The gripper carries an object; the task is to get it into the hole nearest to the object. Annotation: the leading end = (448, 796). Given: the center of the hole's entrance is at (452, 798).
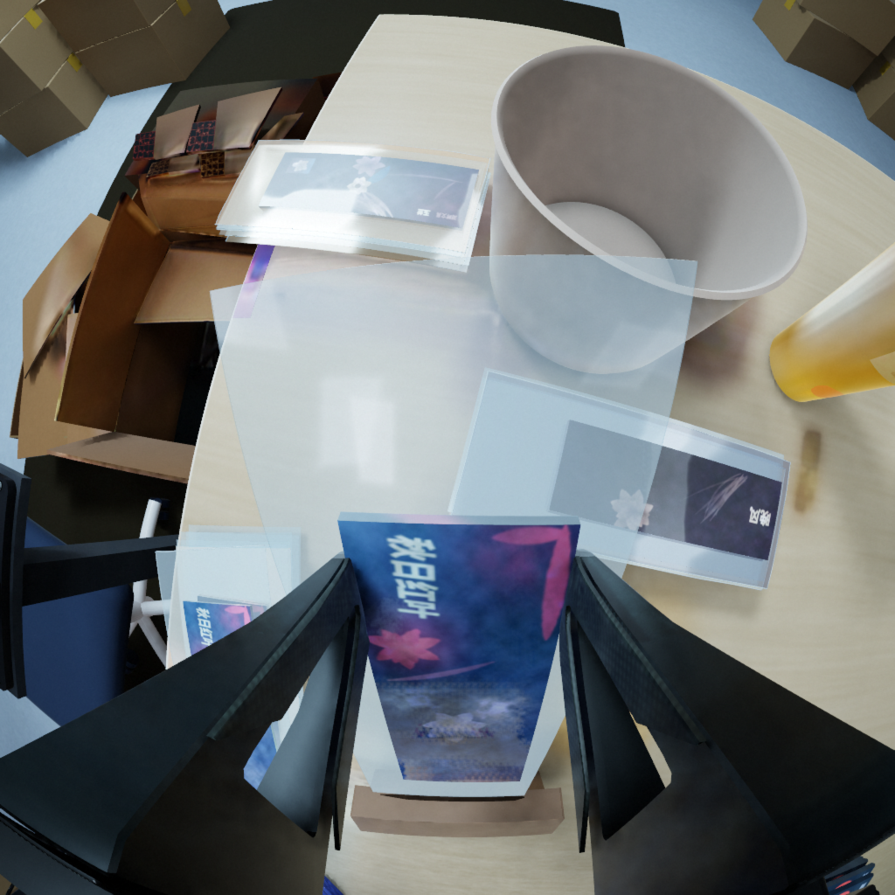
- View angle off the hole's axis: 18 degrees
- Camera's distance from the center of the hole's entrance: 25.0 cm
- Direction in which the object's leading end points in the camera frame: [0.00, 0.88, 0.48]
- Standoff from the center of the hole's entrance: 18 mm
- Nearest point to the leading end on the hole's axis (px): (452, 787)
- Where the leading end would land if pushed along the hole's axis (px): (448, 806)
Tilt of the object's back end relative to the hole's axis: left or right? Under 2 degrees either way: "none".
none
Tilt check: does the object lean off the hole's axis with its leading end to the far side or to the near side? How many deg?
0 degrees
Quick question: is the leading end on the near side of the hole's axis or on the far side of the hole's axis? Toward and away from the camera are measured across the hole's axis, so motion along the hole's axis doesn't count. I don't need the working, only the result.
Near side
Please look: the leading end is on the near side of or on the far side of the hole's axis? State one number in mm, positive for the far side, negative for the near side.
-5
